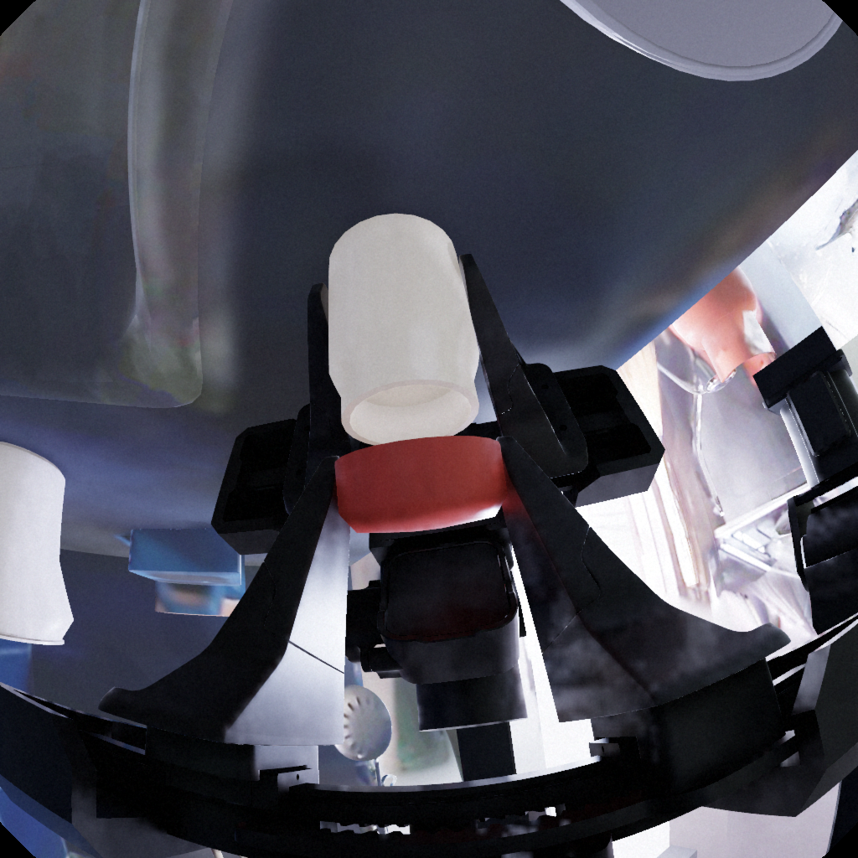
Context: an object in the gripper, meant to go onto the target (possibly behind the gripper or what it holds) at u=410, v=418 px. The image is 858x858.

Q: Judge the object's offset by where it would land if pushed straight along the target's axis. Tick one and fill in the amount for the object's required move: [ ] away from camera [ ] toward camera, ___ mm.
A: Toward camera, 7 mm

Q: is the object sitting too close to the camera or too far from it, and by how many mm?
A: too far from the camera, 7 mm

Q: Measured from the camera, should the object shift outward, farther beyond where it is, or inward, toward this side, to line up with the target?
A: Inward

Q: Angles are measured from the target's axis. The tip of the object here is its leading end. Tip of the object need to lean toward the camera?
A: No
